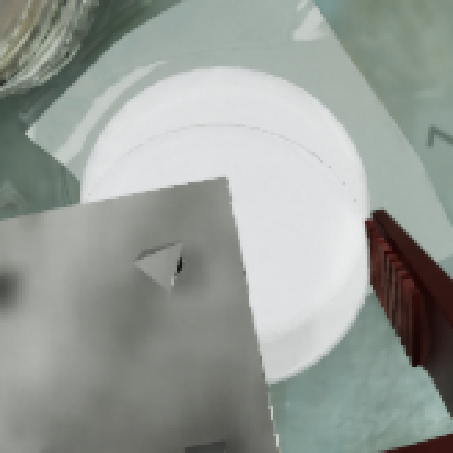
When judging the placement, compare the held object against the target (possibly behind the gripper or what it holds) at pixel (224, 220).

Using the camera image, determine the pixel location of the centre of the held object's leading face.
(221, 273)
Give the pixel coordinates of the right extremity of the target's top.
(371, 227)
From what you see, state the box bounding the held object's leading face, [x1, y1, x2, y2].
[75, 123, 368, 386]
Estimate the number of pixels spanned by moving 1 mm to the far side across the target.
3.3
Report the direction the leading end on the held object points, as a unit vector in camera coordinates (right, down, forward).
[-0.05, -0.35, 0.93]
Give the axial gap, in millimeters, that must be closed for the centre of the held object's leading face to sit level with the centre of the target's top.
6.8 mm
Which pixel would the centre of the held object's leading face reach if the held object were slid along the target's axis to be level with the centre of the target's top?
(222, 263)
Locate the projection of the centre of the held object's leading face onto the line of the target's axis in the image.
(223, 230)
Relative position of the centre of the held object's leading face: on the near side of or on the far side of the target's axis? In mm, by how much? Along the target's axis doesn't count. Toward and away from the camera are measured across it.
Far side, 13.4 mm
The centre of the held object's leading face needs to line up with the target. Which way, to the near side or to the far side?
Near side
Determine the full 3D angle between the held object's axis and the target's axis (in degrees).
2°
